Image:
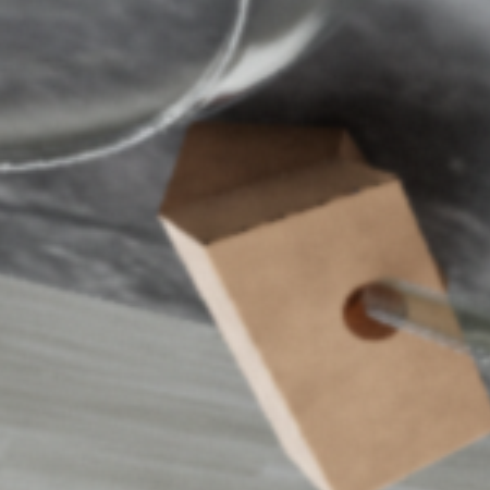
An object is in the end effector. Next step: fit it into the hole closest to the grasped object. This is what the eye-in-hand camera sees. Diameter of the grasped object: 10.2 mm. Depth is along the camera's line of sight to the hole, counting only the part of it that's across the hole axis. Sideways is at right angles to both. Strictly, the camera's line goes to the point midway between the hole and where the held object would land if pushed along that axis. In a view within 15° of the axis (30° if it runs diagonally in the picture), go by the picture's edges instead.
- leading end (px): (384, 298)
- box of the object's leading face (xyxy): [360, 276, 408, 320]
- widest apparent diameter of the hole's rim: 66 px
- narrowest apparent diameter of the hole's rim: 59 px
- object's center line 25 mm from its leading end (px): (429, 313)
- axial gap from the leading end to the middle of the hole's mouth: 1 mm
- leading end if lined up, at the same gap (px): (377, 312)
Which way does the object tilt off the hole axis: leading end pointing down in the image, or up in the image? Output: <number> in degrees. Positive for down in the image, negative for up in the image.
4
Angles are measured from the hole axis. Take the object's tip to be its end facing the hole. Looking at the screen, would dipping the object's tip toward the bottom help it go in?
No
